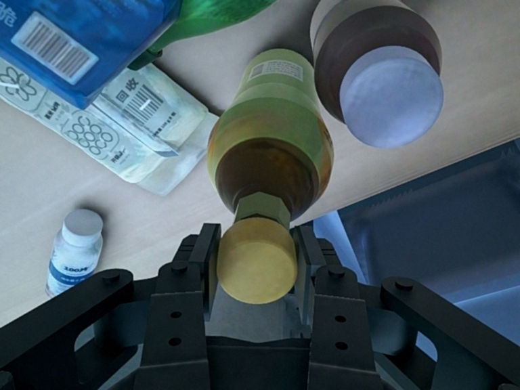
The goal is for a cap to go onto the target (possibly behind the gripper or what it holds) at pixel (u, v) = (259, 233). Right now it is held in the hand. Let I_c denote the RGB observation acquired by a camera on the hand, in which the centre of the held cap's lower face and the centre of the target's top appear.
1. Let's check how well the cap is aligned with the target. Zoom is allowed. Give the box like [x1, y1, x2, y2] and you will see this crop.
[190, 170, 330, 310]
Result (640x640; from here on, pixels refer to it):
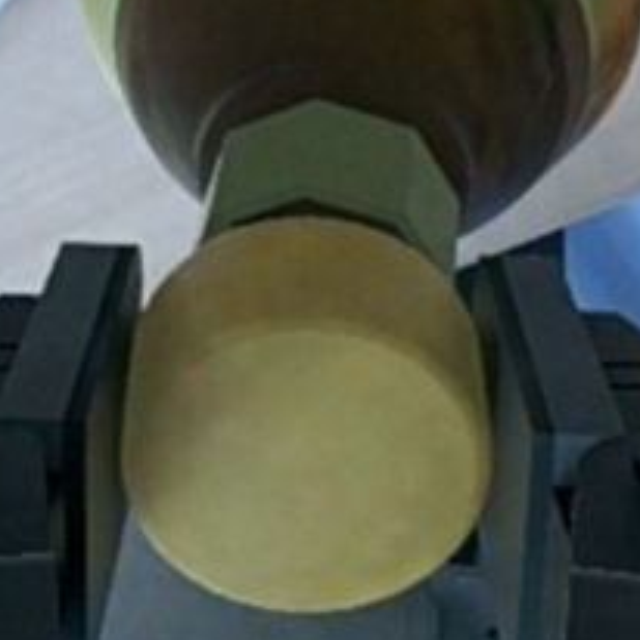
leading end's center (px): [305, 363]
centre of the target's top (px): [316, 290]
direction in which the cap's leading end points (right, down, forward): [-0.01, -0.43, 0.90]
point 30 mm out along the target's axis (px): [278, 541]
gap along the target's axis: 10.0 mm
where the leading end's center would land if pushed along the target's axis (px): [316, 287]

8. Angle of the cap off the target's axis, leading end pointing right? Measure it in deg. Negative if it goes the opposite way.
-4.8

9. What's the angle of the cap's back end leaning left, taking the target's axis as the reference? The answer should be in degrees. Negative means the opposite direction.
-4.8

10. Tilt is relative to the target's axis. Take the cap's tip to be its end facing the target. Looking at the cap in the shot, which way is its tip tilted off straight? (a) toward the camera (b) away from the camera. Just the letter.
b
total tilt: 12.5°
